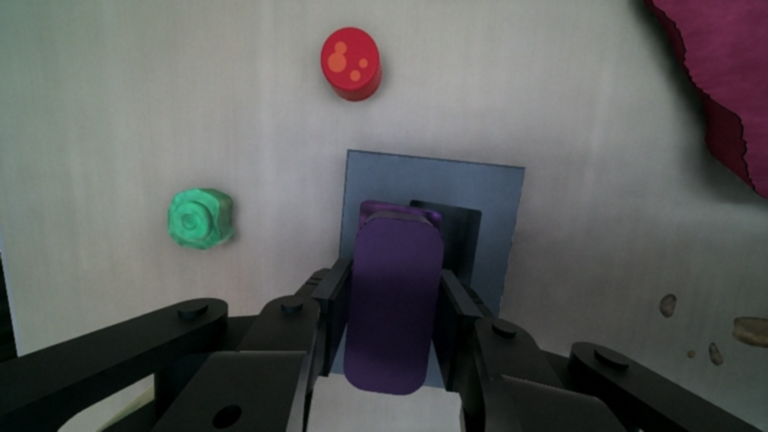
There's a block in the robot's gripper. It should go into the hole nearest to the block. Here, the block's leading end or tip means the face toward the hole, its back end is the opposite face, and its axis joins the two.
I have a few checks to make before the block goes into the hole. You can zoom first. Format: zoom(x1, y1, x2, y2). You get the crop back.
zoom(280, 130, 550, 400)
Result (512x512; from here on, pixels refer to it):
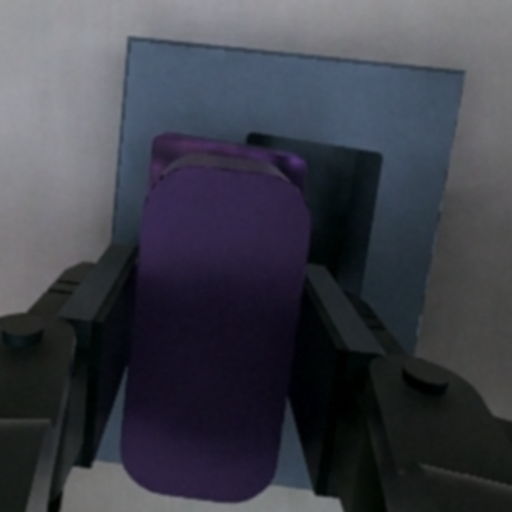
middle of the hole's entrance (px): [296, 272]
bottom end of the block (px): [212, 270]
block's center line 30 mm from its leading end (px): [211, 329]
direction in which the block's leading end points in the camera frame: [0.04, -0.12, 0.99]
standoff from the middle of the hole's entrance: 1.4 mm
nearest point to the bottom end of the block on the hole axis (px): [297, 274]

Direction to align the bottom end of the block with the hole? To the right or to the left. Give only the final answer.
right

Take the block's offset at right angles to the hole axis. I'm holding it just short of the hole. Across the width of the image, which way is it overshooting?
To the left.

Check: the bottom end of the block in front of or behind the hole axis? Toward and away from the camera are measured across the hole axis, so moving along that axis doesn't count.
in front
